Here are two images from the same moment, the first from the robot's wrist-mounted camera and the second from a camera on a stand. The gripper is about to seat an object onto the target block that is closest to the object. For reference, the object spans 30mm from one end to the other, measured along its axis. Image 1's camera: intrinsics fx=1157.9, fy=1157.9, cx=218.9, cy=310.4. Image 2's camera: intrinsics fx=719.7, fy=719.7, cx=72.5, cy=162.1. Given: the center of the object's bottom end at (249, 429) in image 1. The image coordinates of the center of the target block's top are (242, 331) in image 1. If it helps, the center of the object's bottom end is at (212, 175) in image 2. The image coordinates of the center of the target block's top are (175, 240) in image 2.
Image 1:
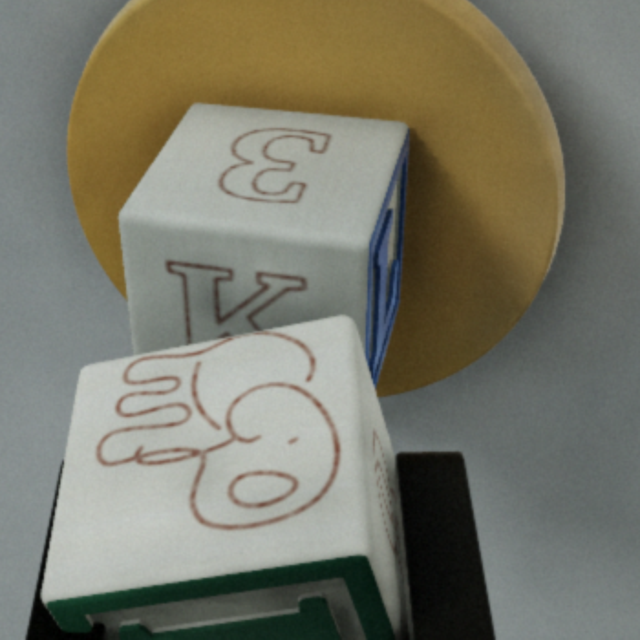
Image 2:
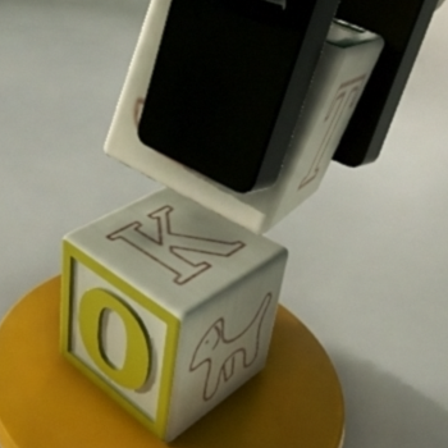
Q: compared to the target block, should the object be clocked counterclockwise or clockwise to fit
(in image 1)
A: clockwise

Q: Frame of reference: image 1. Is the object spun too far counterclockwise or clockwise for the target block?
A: Counterclockwise

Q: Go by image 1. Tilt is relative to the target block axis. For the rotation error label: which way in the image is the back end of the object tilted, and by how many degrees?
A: Right, 15.1°

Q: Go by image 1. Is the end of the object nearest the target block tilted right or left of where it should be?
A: left

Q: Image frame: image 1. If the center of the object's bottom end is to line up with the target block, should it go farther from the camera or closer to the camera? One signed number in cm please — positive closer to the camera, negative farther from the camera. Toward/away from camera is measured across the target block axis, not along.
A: +0.13

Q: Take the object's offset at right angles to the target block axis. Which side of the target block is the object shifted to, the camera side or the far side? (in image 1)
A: The far side, 1.3 mm.

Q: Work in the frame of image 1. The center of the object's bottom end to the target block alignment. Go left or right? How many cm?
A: 0.53 cm left

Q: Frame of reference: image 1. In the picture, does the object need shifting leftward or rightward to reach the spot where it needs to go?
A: It needs shifting leftward.

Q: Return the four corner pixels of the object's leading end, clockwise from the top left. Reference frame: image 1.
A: (77, 361), (352, 307), (406, 491), (165, 530)

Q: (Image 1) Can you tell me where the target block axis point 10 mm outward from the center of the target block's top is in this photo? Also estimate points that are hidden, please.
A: (219, 383)

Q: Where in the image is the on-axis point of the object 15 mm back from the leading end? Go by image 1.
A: (247, 536)

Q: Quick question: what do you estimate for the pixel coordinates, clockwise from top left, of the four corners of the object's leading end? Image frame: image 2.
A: (98, 154), (176, 126), (316, 194), (262, 240)

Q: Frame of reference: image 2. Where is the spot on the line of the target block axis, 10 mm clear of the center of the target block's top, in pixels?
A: (181, 194)

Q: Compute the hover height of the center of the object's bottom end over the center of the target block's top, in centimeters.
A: 1.37

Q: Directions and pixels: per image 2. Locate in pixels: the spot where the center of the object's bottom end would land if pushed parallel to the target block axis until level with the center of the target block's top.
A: (203, 238)

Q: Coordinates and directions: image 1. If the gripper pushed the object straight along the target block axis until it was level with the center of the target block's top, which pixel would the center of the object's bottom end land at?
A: (279, 355)

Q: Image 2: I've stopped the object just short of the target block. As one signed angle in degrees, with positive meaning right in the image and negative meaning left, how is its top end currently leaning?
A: 12.6°
